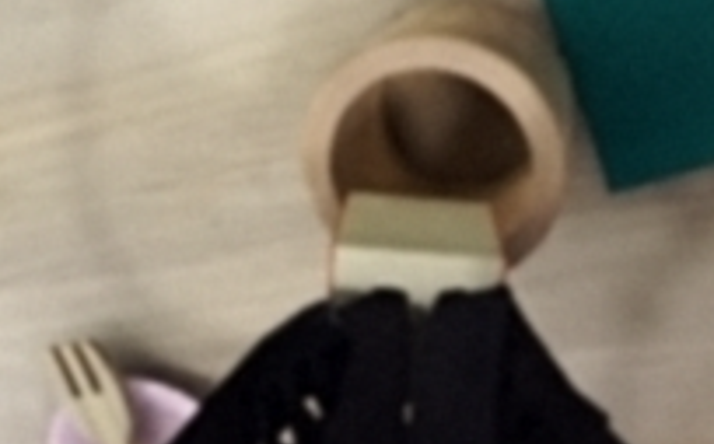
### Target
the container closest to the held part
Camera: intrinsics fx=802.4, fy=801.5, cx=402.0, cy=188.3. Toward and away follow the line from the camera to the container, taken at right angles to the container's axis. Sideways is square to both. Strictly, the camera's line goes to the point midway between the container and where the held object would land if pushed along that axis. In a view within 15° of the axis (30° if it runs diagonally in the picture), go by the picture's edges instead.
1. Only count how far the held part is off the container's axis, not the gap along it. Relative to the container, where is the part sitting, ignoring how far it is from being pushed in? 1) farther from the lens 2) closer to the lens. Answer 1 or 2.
1

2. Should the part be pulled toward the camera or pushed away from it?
pulled

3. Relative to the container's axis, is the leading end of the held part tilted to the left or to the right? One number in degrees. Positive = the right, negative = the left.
-9

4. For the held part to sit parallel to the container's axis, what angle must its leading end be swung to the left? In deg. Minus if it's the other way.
-9

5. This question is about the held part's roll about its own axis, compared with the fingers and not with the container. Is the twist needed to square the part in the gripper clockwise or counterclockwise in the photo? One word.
counterclockwise

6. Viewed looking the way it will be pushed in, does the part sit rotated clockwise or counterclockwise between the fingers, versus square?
clockwise

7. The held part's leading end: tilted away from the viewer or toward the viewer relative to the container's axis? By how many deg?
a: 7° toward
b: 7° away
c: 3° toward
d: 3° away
b

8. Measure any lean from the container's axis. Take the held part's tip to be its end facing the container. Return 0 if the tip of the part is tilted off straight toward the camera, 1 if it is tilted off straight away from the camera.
1
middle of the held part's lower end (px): x=414, y=262
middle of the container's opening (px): x=428, y=170
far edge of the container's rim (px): x=388, y=252
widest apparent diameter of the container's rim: 207 px
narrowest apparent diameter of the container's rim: 190 px
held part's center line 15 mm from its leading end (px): x=413, y=294
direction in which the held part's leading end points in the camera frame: [0.02, -0.31, 0.95]
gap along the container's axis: 12.2 mm
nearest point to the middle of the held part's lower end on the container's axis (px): x=417, y=190
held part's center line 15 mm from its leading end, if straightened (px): x=398, y=297
